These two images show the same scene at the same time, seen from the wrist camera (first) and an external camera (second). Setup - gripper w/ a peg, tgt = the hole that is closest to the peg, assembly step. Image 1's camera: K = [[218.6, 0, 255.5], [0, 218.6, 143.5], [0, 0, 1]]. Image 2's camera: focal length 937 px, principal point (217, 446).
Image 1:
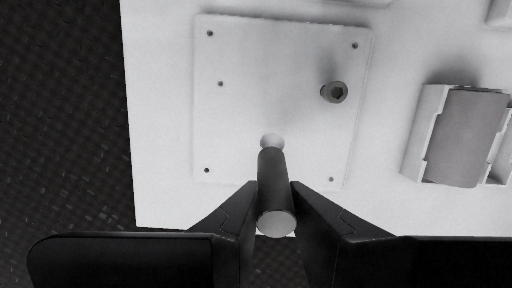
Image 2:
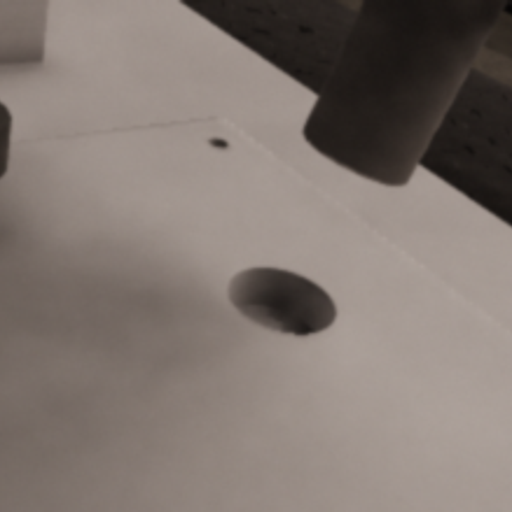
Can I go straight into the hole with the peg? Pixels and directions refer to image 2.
Not yet. Swing the peg's back end 8.3 degrees to the left and 10.9 degrees toward the viewer, pivoting on its leading end. Shift the peg 3.4 mm to the left. Then slide it straight in.
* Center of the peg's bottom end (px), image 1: (271, 157)
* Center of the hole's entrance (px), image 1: (272, 143)
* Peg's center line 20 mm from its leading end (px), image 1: (272, 178)
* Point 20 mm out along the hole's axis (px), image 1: (274, 151)
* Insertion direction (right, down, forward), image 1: [0.00, -0.26, 0.97]
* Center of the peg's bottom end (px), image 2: (353, 158)
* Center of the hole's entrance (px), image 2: (281, 298)
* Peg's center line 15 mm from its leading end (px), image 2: (408, 52)
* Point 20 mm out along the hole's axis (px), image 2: (320, 182)
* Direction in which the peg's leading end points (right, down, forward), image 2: [-0.40, 0.77, 0.51]
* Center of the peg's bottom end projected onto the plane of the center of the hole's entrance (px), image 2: (303, 304)
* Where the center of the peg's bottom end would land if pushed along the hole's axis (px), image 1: (268, 146)
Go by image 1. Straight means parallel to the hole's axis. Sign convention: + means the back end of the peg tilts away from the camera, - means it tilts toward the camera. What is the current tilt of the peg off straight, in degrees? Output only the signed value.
+12.9
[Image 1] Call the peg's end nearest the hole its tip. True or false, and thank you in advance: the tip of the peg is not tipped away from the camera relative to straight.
True
